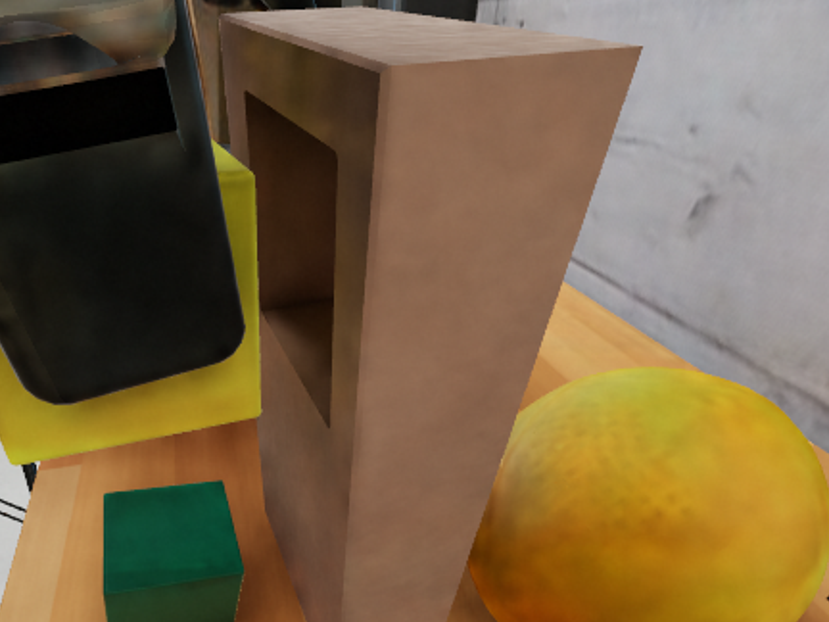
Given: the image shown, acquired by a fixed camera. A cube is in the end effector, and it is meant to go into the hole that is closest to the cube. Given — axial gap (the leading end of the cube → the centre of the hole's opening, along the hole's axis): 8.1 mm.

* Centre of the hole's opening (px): (286, 257)
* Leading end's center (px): (226, 265)
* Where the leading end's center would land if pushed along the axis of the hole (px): (285, 256)
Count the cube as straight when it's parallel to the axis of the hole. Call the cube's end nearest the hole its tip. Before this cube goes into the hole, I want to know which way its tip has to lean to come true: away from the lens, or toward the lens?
Toward the lens
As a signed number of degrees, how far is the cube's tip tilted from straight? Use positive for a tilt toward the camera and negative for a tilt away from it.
-3°
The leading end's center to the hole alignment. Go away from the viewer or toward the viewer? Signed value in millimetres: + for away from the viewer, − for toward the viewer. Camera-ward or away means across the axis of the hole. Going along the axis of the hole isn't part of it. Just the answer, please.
0
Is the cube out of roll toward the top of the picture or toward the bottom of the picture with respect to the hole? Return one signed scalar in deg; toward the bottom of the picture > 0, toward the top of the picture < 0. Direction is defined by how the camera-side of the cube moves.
-2
